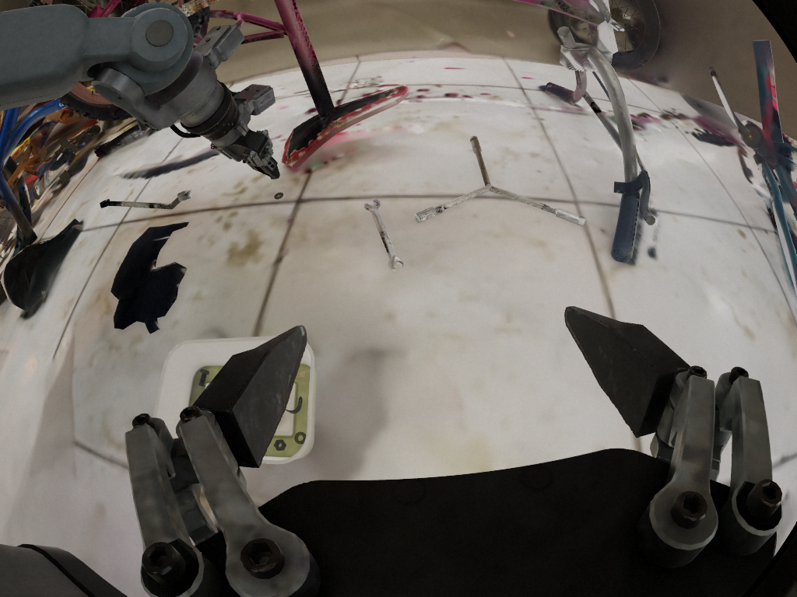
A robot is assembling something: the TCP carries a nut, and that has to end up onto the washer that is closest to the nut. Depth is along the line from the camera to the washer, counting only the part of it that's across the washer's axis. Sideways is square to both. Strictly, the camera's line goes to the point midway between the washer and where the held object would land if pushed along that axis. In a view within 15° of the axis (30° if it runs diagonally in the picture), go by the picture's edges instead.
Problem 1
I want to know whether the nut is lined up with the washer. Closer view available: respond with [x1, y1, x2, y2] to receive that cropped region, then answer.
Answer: [230, 150, 330, 250]
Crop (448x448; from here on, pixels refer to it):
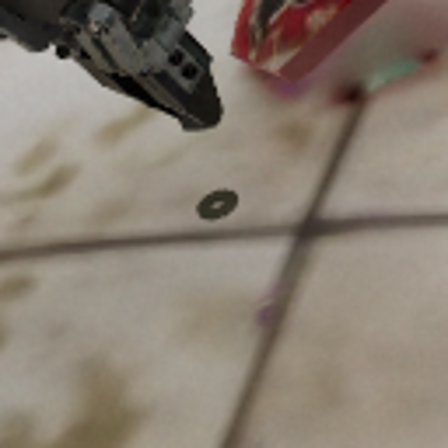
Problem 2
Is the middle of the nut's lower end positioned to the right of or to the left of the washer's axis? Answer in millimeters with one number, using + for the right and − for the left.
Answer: 6.0
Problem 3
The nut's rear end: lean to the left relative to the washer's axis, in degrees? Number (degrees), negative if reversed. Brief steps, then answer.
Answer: Lower end at (200, 118)
10 mm back along its center line: (194, 98)
If it were straight, that would be at (192, 97)
The difference has a component of 1.8 px to the right
At about 2.84 px/mm, that's 1.8 / 2.84 = 0.6 mm
Its rear end leans asin(0.6 / 10) = 3° that way, so its lower end points to the left
Answer: -3
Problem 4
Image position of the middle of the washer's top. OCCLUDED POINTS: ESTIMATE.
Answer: (216, 202)
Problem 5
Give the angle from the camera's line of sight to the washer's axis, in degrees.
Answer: 55 degrees
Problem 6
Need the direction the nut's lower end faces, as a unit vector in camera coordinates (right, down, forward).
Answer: [-0.02, 0.49, 0.87]
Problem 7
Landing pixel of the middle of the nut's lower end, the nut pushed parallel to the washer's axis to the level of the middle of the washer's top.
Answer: (228, 189)
